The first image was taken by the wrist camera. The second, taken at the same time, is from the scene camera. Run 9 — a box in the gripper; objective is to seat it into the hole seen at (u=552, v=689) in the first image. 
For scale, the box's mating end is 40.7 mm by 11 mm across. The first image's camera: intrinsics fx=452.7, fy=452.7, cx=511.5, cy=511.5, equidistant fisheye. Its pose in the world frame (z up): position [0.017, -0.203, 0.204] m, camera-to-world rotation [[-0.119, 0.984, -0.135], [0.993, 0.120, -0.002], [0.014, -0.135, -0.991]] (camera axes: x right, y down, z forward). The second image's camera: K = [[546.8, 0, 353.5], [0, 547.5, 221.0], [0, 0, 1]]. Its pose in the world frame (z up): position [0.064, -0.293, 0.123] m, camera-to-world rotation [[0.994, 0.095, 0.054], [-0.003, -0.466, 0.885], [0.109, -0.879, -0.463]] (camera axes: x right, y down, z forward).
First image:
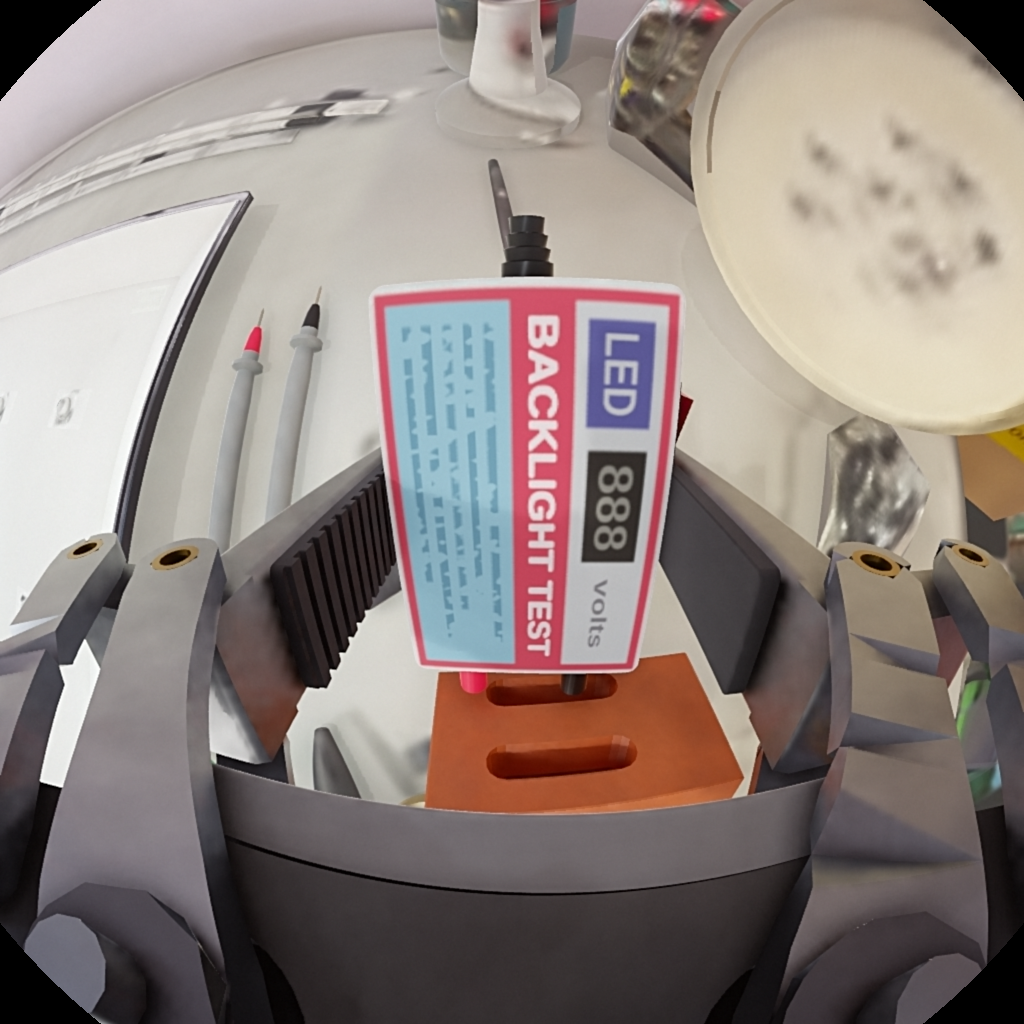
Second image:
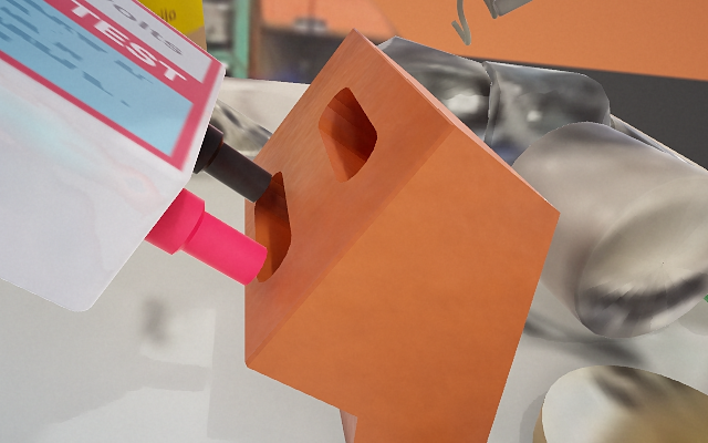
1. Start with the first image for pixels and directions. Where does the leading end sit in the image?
(523,685)

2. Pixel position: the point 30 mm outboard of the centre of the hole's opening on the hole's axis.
(554,615)

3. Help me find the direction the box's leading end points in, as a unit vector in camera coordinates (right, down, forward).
[0.01, 0.90, 0.44]

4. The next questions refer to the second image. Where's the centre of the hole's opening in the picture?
(270,220)

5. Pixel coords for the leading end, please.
(258,222)

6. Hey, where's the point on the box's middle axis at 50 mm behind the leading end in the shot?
(13,71)

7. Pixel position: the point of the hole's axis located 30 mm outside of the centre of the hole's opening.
(148,147)

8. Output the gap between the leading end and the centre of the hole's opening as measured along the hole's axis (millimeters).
4.9 mm

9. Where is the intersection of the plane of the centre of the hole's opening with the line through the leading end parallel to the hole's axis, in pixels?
(277,234)

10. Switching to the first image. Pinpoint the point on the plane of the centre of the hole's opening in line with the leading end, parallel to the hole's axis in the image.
(523,695)

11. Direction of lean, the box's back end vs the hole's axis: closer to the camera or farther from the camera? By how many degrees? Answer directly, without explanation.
Closer, 1 deg

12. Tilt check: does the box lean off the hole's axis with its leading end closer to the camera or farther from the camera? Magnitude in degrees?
Farther, 1 deg

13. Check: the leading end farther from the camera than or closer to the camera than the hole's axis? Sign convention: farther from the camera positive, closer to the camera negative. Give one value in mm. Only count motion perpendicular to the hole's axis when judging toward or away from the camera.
-2.7

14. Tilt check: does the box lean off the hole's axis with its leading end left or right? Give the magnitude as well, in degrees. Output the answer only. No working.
Left, 1 deg

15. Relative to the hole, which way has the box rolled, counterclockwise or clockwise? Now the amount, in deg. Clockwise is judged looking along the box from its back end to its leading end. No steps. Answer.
Clockwise, 5 deg

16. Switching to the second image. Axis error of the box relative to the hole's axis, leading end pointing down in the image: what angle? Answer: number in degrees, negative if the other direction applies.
1

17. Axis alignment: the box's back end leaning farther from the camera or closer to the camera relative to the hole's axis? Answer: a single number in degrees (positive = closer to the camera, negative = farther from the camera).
-1

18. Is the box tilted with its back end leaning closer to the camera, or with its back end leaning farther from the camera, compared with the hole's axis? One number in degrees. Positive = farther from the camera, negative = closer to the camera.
1

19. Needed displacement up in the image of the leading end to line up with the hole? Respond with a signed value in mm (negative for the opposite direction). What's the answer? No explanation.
1.7

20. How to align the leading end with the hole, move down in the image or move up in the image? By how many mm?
Up, 1.7 mm
